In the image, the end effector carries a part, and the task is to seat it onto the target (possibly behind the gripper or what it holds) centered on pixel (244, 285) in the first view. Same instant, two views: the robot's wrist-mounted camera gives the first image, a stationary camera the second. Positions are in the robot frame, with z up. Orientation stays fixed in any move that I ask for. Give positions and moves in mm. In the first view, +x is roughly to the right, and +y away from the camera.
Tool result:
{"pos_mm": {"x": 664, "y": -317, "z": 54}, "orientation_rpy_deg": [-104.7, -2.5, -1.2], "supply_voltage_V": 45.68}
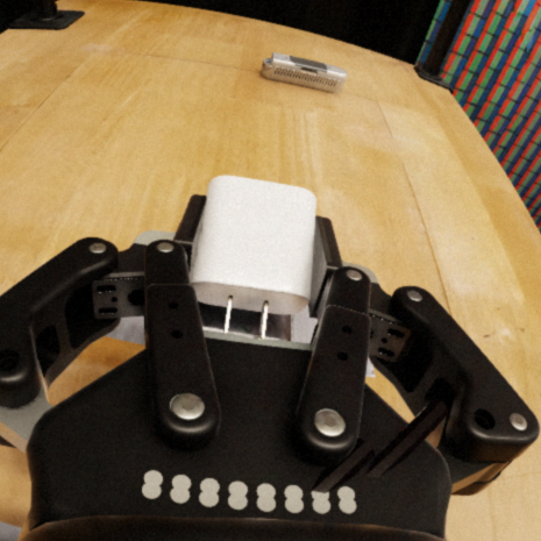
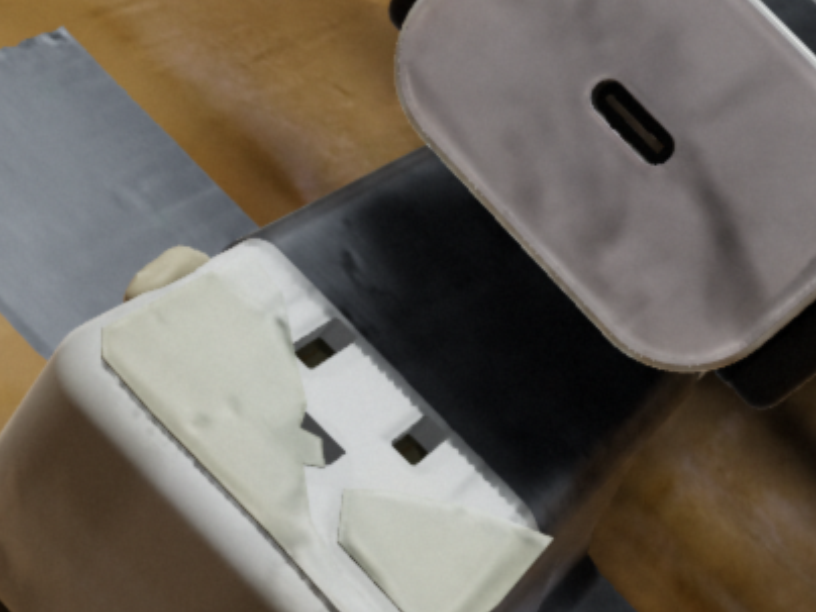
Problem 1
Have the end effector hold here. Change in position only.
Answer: {"x": 0, "y": 0, "z": 0}
